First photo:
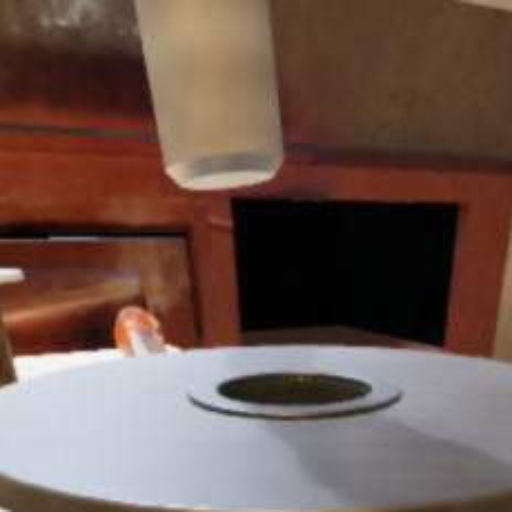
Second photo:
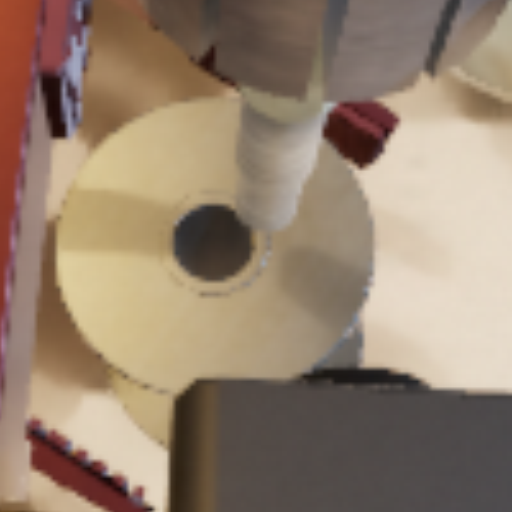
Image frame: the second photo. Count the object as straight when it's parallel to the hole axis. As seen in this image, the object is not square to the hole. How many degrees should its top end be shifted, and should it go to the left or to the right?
6 degrees, to the left
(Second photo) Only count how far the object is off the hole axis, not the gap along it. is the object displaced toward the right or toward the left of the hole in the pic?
toward the right
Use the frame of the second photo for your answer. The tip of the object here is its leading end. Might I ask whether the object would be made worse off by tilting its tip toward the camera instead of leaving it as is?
Yes
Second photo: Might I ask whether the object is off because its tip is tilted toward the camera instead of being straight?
Yes
